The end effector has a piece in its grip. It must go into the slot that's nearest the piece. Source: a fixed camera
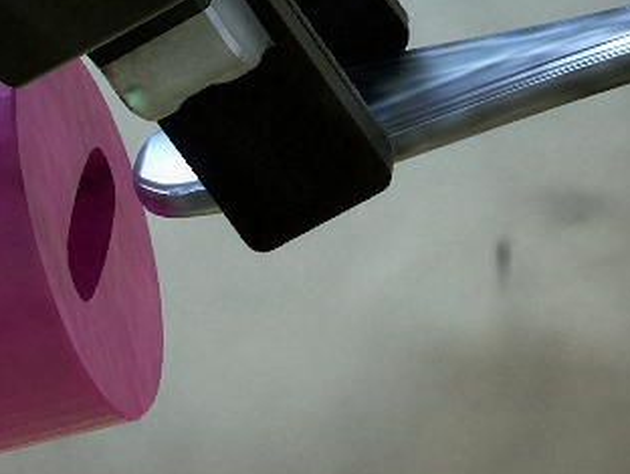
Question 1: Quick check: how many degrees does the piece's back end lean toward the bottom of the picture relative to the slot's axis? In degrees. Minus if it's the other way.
-0.6
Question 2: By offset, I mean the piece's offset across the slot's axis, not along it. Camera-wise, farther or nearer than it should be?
Nearer
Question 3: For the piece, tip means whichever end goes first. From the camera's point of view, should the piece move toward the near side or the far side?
Toward the far side.
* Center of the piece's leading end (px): (133, 178)
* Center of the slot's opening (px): (91, 223)
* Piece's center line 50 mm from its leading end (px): (505, 77)
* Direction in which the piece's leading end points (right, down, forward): [-0.93, 0.26, 0.27]
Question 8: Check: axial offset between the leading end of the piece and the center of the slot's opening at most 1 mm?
No
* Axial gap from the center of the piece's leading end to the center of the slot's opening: 8 mm
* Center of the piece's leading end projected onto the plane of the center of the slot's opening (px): (74, 193)
